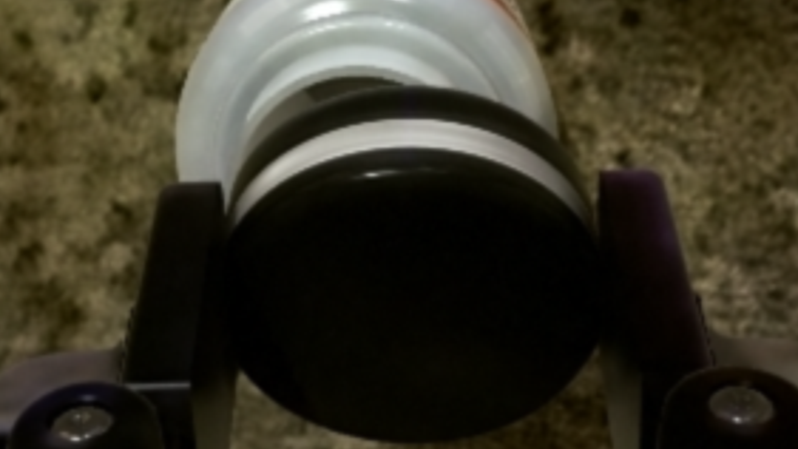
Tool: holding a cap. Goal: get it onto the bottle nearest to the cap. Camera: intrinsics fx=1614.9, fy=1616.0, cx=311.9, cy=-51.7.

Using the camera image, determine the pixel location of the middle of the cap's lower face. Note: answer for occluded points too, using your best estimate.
(408, 224)
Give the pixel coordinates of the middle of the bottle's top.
(358, 199)
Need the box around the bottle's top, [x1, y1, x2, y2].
[225, 67, 493, 328]
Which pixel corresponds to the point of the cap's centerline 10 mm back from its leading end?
(409, 291)
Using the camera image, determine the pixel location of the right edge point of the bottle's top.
(495, 209)
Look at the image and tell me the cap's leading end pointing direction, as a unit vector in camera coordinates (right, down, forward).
[0.04, -0.56, 0.83]
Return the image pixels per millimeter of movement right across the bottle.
8.6
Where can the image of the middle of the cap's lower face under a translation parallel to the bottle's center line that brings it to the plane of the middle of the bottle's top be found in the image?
(409, 198)
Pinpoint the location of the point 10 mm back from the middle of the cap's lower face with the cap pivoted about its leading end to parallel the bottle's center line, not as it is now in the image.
(408, 253)
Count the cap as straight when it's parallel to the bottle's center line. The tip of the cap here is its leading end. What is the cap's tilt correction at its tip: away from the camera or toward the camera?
The tip needs 26.3° away from the camera.
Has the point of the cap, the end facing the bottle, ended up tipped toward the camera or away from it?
Toward the camera
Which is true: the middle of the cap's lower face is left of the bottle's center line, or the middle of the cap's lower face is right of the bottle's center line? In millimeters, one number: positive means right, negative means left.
+6
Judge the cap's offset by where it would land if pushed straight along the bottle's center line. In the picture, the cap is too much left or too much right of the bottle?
Too much right
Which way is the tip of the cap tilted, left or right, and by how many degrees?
Left, 2.3 degrees
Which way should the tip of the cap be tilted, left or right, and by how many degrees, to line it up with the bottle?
Right, 2.3 degrees
